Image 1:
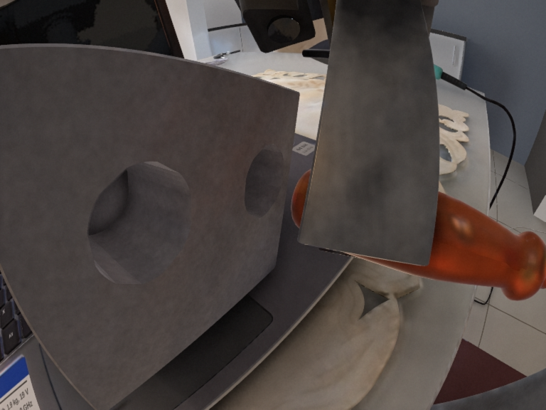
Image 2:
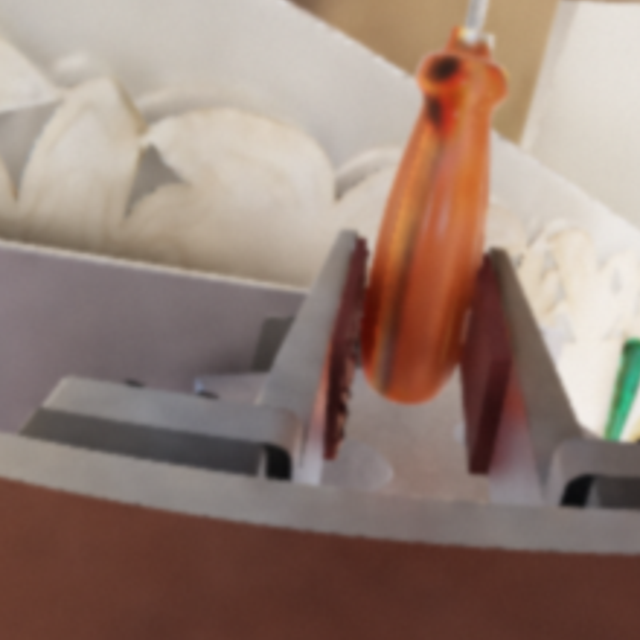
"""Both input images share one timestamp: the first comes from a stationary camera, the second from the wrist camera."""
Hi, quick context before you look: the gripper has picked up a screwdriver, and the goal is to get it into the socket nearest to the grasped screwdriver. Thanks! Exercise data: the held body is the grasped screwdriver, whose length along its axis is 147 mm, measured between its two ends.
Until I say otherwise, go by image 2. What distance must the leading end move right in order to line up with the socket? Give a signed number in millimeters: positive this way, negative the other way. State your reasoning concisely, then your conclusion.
Leading end at (401, 397), socket at (332, 463)
Gap along the axis ≈ 15.3 mm
Pushed straight in, it lands at (388, 463)
Its miss has a component of 55.8 px right
Scale that way ≈ 4.99 px/mm
Offset = 55.8 / 4.99 = 11.2 mm
=> -11.2

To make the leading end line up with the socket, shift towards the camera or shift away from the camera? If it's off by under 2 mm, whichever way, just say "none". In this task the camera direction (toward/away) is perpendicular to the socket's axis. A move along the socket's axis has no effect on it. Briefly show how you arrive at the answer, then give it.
Image 2: leading end at (401, 397), socket at (332, 463)
Image 1: leading end at (297, 194), socket at (266, 181)
Let g be the gap along the axis, d the offset away from image 2's camera, and s the offset to the right in image 2
s ≈ 11.2 mm
In image 2 it looks 14.8 mm out along the axis: 0.86 g + 0.51 d - 0.02 s = 14.8
In image 1 it looks 1.1 mm across the axis (down is positive): 0.97 d - 0.23 s = 1.1
Solving: g = 15.2 mm, d = 3.8 mm
=> Towards
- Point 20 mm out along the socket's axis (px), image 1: (326, 198)
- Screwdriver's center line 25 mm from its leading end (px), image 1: (397, 225)
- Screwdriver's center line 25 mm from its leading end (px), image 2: (424, 274)
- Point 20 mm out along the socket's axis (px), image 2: (345, 372)
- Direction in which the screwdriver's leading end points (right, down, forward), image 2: [-0.20, 0.95, 0.26]
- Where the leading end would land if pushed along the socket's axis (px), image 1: (246, 180)

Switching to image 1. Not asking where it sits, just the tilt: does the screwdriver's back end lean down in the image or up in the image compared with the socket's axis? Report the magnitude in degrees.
1° down
